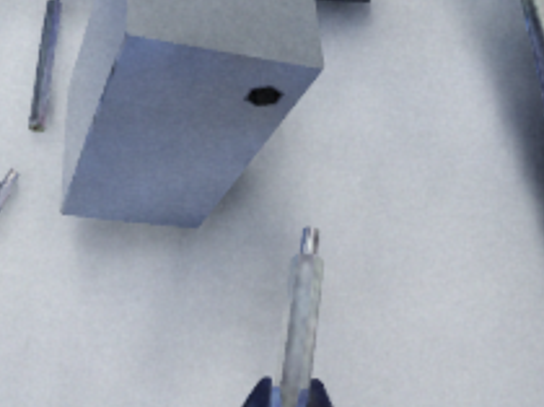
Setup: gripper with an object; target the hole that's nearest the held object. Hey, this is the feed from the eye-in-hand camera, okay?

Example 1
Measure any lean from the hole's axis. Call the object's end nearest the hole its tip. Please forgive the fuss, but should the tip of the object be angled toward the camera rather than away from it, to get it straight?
Yes
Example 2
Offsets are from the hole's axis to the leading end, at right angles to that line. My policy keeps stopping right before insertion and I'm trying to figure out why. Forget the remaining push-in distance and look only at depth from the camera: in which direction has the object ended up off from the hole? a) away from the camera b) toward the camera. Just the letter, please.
a
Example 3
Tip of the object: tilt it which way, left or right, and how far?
13° to the left
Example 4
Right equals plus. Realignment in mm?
-5.5 mm
